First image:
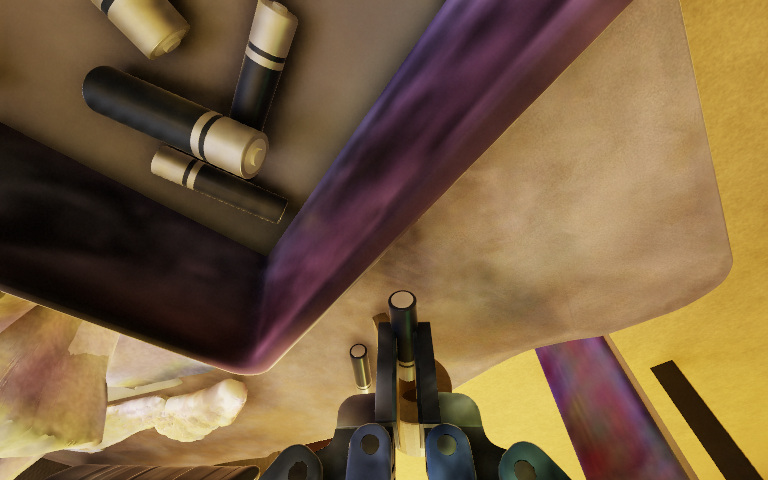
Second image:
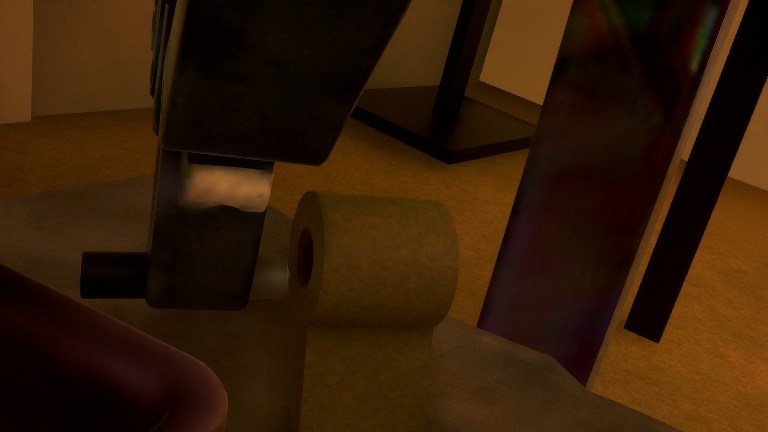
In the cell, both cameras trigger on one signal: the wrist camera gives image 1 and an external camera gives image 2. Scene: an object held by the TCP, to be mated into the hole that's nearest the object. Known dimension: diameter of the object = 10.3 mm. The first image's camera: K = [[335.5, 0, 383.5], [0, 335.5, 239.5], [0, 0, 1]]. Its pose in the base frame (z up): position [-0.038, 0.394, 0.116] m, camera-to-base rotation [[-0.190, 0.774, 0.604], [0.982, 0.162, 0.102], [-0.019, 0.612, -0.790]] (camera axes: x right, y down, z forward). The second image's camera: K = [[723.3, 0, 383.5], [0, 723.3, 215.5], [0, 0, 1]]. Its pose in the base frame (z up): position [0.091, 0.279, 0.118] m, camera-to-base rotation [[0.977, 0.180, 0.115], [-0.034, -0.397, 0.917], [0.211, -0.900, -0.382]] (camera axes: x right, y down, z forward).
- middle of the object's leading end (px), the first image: (408, 371)
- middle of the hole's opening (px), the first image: (414, 384)
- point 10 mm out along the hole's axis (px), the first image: (413, 372)
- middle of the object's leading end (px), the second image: (287, 276)
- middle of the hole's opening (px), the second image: (304, 257)
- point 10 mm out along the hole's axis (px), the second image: (262, 256)
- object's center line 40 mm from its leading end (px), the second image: (103, 274)
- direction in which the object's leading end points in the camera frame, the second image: [0.93, 0.04, 0.35]
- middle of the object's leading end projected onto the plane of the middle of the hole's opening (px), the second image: (303, 276)
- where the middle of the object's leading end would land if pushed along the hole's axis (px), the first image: (408, 376)

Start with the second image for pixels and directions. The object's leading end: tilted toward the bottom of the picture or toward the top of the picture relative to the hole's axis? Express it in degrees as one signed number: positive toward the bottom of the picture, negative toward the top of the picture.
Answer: -1.4

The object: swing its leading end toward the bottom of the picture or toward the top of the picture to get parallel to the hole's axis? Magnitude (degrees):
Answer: down, 1.4°

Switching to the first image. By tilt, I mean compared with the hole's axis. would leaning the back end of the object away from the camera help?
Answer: no

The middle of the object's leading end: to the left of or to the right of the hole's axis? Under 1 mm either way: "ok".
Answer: left

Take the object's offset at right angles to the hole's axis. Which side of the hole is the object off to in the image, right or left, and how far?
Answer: Left, 2.0 mm
